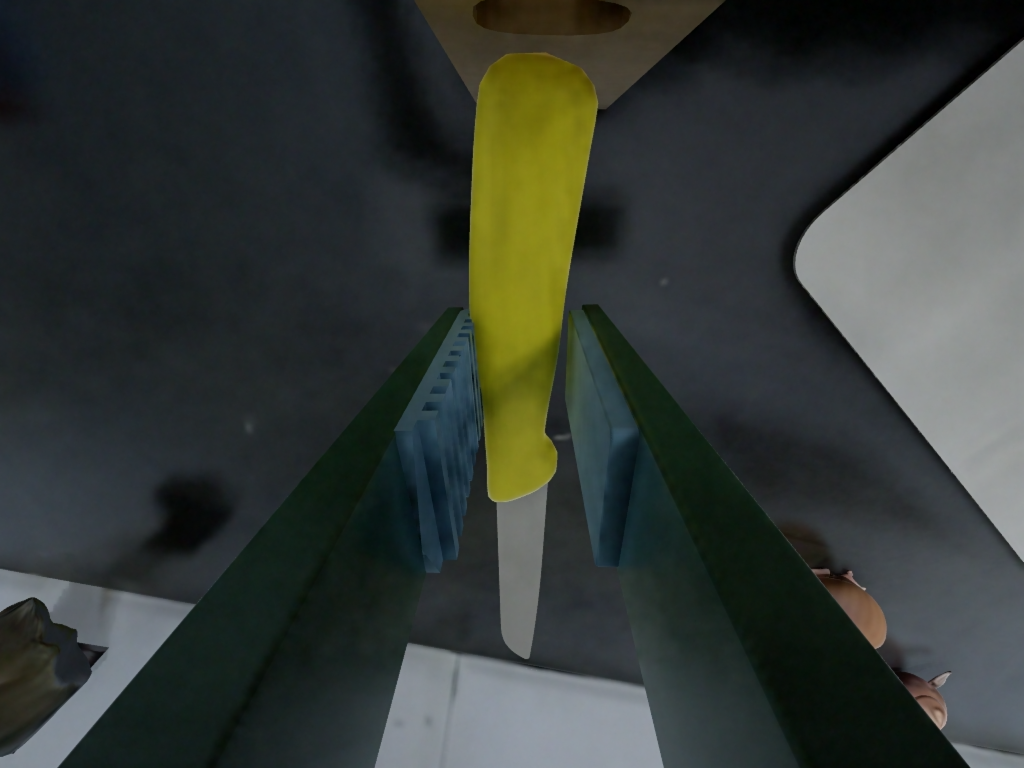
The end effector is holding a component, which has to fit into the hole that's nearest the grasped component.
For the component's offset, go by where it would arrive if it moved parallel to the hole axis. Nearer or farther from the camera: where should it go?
farther

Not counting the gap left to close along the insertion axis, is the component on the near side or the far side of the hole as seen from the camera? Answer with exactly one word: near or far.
near

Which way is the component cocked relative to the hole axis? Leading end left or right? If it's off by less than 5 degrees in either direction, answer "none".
none

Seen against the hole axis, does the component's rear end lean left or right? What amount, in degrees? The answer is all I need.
Left, 1.0 degrees

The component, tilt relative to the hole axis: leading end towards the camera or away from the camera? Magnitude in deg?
Away, 0.1 degrees
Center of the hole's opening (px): [551, 18]
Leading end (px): [535, 52]
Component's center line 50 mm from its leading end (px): [519, 352]
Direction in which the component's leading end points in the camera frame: [0.04, -0.87, -0.49]
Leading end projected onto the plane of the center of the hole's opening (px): [536, 12]
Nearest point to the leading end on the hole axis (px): [549, 56]
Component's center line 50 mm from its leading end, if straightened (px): [523, 352]
